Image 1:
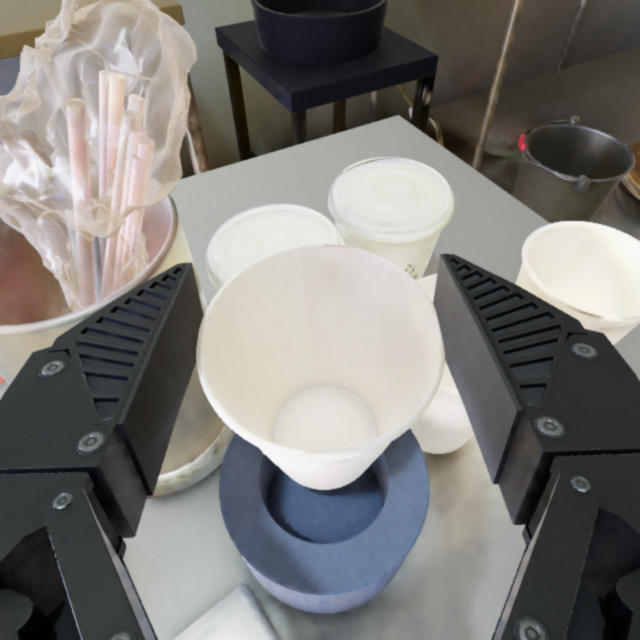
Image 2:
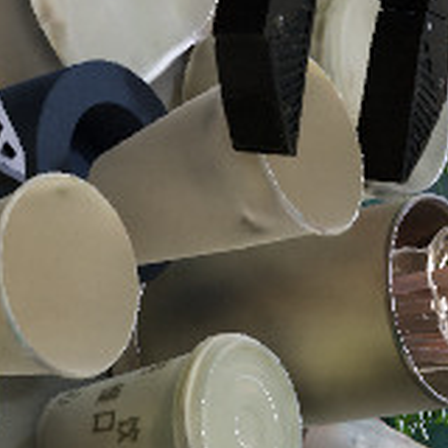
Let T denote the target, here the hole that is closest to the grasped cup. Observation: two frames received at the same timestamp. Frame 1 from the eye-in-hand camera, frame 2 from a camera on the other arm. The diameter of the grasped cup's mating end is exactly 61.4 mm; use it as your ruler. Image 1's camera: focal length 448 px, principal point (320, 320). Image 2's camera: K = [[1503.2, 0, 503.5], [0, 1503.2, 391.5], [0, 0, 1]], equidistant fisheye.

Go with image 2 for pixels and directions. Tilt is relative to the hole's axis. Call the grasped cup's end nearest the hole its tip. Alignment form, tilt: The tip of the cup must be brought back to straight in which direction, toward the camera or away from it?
The tip must be brought back 2.4° away from the camera.

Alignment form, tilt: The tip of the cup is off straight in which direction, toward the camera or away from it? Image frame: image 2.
The tip is off straight by 2.4° toward the camera.
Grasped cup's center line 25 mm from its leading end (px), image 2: (169, 191)
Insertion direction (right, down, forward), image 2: [-0.88, 0.11, 0.45]
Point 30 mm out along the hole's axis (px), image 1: (323, 448)

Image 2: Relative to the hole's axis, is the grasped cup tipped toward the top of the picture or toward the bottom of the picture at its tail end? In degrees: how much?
Up, 5.8°

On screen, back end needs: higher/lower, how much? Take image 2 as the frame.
Lower, 5.8°
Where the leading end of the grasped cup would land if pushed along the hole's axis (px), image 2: (118, 209)
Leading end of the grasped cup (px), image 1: (324, 436)
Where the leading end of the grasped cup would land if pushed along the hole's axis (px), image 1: (324, 440)

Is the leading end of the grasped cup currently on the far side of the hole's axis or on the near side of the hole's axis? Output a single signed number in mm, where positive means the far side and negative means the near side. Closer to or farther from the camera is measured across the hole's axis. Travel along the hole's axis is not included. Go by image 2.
-5.4
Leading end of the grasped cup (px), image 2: (126, 208)
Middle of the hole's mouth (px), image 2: (117, 171)
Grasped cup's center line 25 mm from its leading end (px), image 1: (323, 418)
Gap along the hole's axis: 4.4 mm
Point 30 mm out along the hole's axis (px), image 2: (169, 158)
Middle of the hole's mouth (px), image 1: (324, 473)
